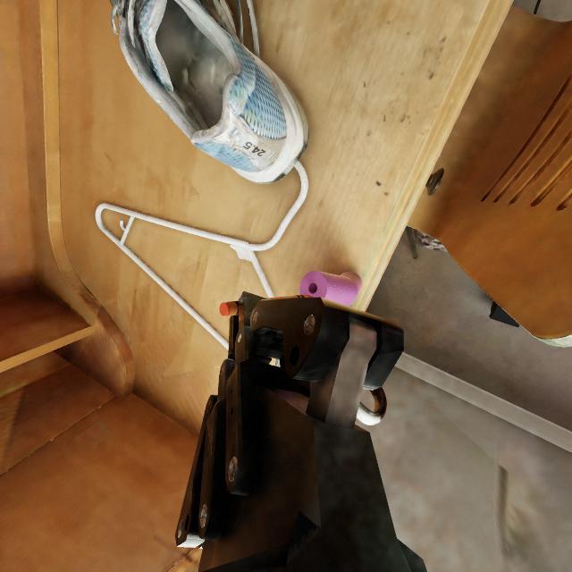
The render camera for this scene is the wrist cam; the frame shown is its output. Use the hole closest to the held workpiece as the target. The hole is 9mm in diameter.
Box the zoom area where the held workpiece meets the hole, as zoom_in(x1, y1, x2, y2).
zoom_in(270, 240, 370, 340)
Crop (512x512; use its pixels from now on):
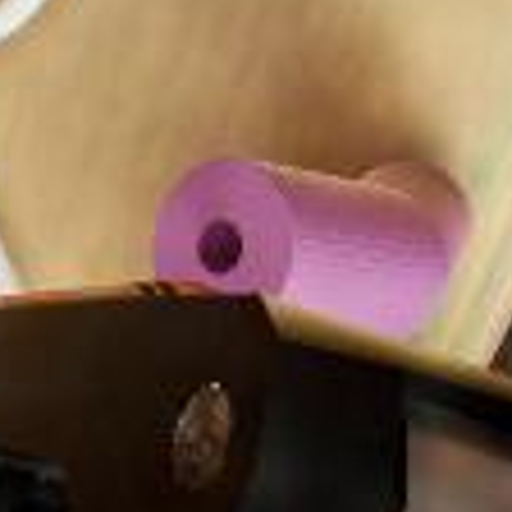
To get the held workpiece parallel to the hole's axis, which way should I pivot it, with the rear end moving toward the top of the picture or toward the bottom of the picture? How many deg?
Hard to tell from this view: somewhere between 16° up and 19° down. I'd look again from closer, or from another side.
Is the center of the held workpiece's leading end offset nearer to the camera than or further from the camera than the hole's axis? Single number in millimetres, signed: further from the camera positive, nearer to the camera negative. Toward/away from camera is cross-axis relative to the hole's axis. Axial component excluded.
-4.2
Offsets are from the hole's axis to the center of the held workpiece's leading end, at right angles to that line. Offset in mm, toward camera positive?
4.2 mm
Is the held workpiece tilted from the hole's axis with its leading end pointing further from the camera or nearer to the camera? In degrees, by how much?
Hard to tell from this view: somewhere between 3° nearer and 31° further. A closer look or another angle would help.
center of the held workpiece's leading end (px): [221, 300]
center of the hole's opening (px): [219, 247]
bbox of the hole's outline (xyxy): [197, 219, 242, 275]
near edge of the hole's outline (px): [242, 249]
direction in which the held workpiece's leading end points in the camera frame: [0.64, -0.03, 0.77]
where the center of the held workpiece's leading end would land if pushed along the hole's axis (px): [235, 301]
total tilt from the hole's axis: 7°
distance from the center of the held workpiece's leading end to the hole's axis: 9.4 mm
